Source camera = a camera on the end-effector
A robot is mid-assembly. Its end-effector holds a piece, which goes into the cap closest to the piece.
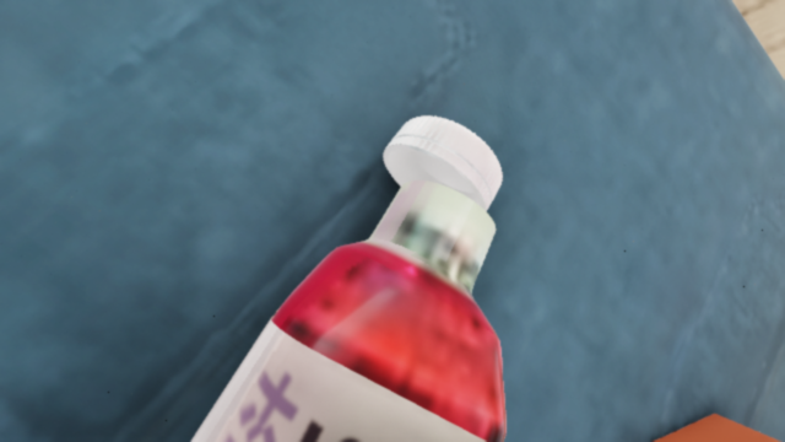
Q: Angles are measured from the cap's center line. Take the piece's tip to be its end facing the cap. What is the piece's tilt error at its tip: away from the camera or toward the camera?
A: The tip is off by 2.3° away from the camera.

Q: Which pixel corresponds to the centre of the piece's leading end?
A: (445, 211)

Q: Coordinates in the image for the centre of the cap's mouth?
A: (431, 185)

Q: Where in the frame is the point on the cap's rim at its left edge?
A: (388, 157)

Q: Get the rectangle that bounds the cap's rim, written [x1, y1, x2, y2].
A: [388, 148, 479, 217]

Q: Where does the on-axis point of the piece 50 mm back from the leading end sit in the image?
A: (368, 360)

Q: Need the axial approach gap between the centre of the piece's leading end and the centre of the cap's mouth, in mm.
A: 5.4 mm

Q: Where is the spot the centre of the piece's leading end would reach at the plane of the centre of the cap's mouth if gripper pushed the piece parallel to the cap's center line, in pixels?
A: (454, 198)

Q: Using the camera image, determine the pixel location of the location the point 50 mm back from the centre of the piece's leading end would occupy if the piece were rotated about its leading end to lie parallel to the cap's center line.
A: (355, 350)
